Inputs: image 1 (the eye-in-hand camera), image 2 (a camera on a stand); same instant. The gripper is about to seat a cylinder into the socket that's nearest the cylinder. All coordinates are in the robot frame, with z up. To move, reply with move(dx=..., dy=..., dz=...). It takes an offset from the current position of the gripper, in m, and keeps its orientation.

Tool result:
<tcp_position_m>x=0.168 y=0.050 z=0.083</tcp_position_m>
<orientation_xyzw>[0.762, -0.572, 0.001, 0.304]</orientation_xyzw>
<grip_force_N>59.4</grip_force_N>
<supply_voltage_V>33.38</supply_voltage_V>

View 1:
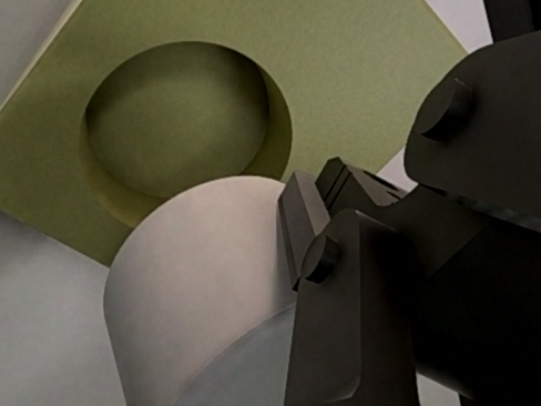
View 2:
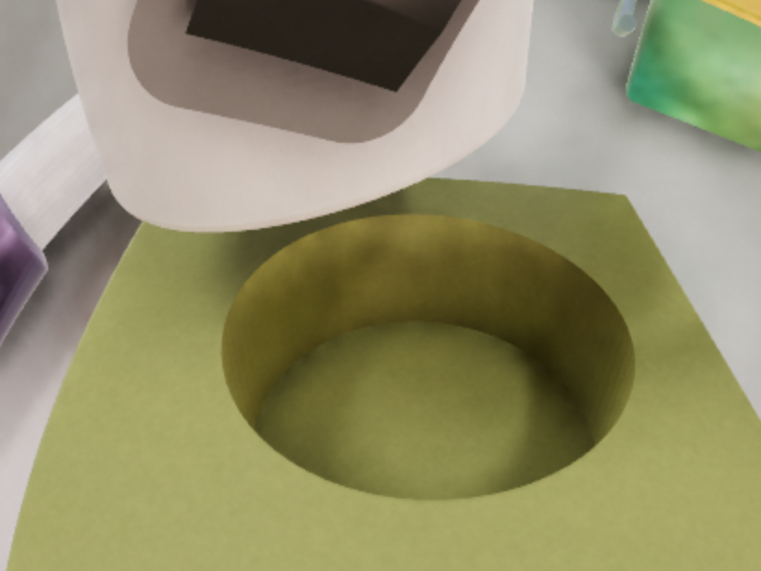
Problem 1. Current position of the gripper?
x=0.168 y=0.050 z=0.083

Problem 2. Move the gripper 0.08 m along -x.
move(dx=-0.080, dy=0.000, dz=0.000)
